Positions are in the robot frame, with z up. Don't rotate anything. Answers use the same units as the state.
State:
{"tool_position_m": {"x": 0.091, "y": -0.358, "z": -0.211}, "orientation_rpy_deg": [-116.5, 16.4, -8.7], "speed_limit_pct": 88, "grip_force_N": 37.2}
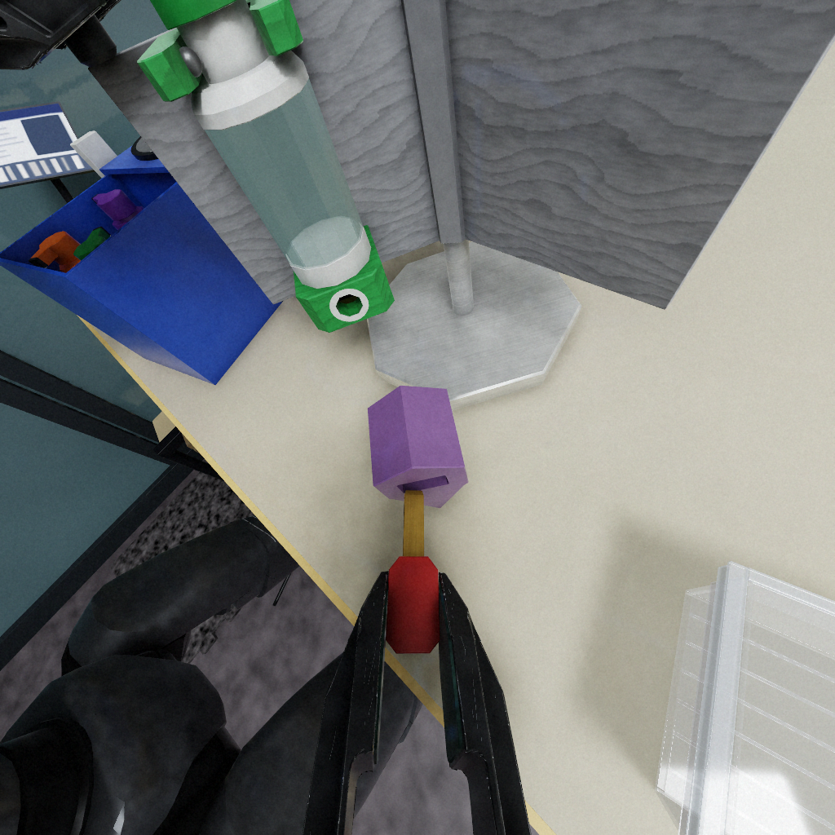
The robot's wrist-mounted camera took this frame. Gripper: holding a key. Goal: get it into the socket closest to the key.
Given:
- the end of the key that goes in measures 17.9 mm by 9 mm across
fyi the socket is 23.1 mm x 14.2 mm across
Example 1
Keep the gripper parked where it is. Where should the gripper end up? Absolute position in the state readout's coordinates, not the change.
{"x": 0.091, "y": -0.358, "z": -0.211}
